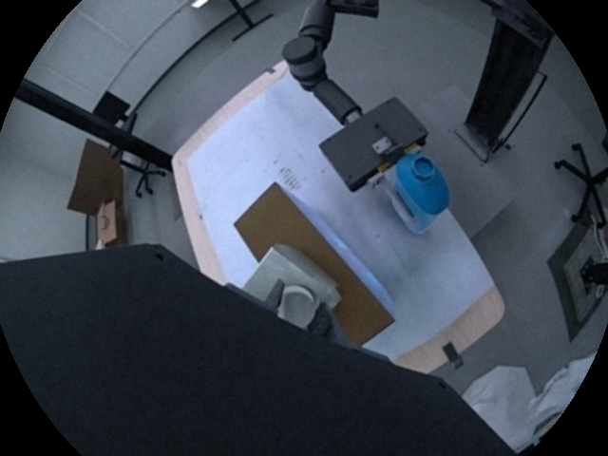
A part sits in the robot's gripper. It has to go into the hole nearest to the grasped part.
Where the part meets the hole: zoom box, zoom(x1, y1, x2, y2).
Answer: zoom(250, 260, 350, 360)
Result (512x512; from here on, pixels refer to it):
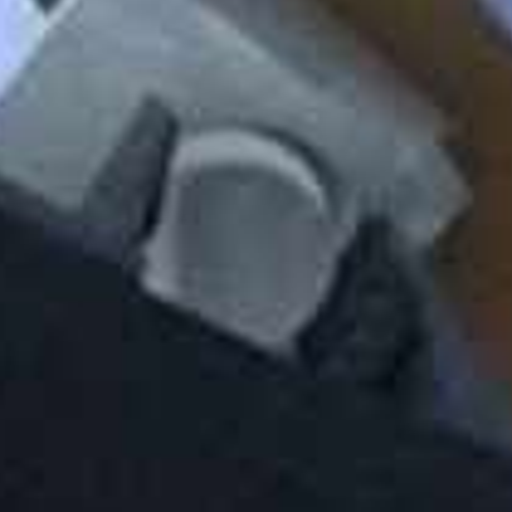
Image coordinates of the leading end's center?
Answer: (229, 222)
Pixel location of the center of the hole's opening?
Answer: (253, 224)
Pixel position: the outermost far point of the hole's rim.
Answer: (256, 314)
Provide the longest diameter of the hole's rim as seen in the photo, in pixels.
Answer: 204 px
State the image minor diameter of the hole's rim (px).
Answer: 185 px
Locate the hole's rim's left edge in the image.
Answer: (151, 225)
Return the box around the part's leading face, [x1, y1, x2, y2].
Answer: [134, 131, 325, 307]
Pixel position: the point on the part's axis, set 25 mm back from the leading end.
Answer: (227, 283)
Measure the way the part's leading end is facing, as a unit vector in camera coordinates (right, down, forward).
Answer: [-0.03, -0.02, 1.00]
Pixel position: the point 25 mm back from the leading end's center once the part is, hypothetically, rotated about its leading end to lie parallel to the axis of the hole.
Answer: (229, 283)
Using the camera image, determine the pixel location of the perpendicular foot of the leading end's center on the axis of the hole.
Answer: (254, 240)
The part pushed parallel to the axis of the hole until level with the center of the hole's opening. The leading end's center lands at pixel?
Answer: (229, 206)
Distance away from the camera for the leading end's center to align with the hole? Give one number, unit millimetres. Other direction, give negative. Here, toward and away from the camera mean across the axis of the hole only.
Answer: 3
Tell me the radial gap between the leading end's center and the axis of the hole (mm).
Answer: 5 mm
